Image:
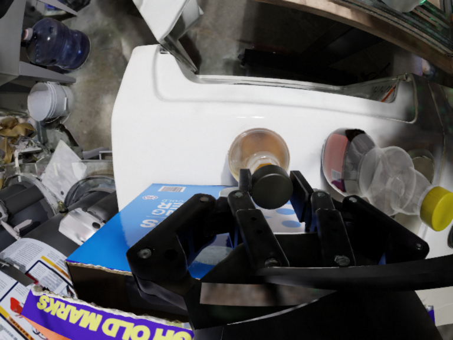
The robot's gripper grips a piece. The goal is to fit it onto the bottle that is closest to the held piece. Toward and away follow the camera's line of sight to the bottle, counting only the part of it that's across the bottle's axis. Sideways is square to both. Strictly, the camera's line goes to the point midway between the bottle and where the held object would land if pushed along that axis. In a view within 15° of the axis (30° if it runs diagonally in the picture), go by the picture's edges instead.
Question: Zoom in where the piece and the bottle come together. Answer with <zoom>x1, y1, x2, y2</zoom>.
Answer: <zoom>230, 120, 330, 220</zoom>
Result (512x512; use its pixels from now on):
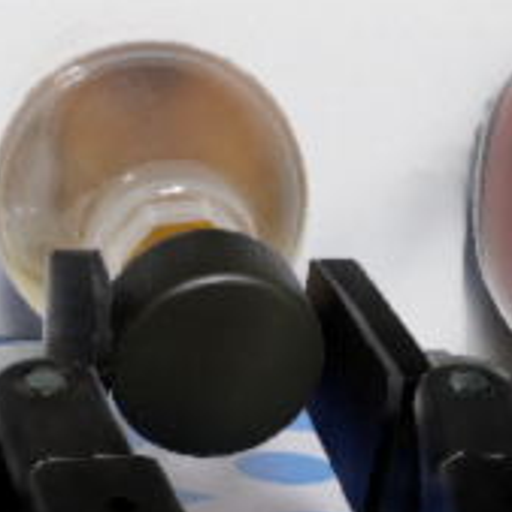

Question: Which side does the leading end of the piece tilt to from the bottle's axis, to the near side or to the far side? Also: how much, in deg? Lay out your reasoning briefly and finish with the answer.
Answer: If it were straight, the piece would be seen about 19° from end-on
It's seen about 30° from end-on
Its tail end leans 30 - 19 = 11° to the far side, so its leading end points to the near side
Answer: near side, 11 degrees

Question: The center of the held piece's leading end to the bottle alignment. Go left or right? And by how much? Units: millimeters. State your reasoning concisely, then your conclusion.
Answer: Leading end at (203, 324), bottle at (186, 285)
Gap along the axis ≈ 19.8 mm
Pushed straight on, it lands at (188, 287)
Its miss has a component of 0.3 px right
Scale that way ≈ 6.36 px/mm
Offset = 0.3 / 6.36 = 0.0 mm
Answer: 0.0 mm

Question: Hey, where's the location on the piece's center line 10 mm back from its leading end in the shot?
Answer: (214, 359)

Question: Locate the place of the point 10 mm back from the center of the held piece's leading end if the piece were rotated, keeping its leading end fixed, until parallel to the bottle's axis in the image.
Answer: (212, 346)
